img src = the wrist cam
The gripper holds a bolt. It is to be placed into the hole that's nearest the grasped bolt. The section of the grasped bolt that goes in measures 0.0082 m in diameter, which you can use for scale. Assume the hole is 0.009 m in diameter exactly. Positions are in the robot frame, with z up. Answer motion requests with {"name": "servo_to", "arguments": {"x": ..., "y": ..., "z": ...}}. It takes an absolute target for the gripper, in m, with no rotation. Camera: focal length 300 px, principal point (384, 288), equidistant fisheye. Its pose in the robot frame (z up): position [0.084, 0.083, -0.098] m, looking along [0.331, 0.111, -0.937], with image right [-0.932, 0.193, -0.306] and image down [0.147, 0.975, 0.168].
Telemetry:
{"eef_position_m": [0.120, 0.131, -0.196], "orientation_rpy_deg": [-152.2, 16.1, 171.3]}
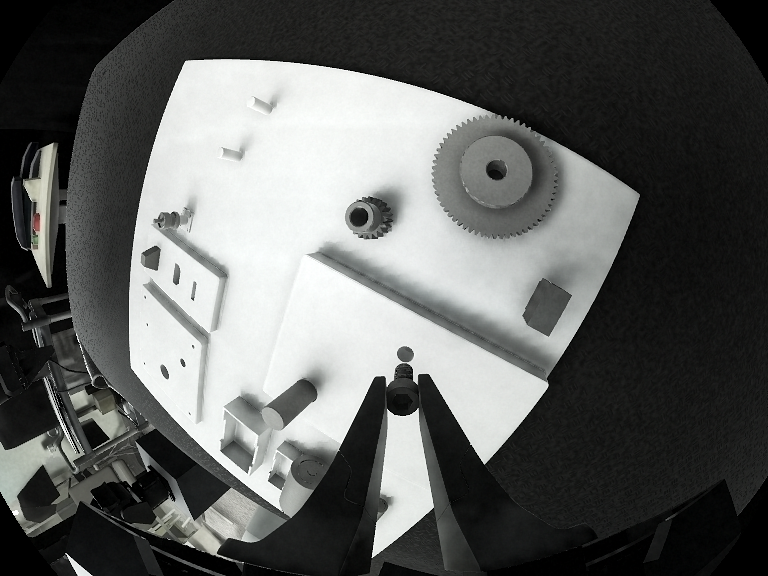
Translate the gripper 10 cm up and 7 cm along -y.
{"name": "servo_to", "arguments": {"x": 0.120, "y": 0.061, "z": -0.096}}

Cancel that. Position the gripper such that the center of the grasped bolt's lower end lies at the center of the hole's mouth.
{"name": "servo_to", "arguments": {"x": 0.125, "y": 0.131, "z": -0.218}}
